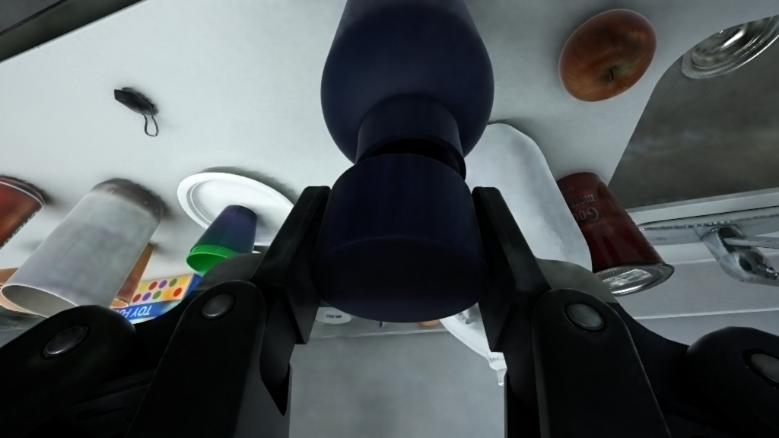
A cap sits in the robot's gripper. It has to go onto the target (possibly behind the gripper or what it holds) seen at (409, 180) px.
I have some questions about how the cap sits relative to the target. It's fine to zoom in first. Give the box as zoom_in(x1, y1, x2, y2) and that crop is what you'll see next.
zoom_in(300, 60, 560, 320)
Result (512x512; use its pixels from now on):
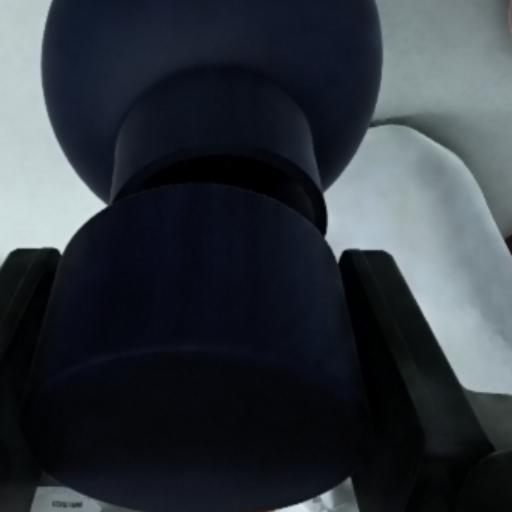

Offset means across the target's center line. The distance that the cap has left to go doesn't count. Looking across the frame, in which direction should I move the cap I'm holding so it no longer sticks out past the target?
To the right.

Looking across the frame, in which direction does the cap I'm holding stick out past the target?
To the left.

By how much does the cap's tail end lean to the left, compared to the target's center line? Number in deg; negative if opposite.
1.4

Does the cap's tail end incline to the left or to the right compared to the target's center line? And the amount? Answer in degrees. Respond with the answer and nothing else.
1.4° left

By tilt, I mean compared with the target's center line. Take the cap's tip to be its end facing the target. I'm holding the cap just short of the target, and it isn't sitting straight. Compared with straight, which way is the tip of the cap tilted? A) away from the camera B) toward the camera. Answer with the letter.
A

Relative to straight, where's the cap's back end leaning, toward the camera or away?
It's leaning toward the camera.
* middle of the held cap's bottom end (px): (196, 296)
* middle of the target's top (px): (216, 236)
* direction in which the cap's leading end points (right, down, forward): [0.04, -0.75, 0.66]
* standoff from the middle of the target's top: 12.9 mm
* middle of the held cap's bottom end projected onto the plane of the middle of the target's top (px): (196, 237)
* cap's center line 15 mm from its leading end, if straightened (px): (197, 381)
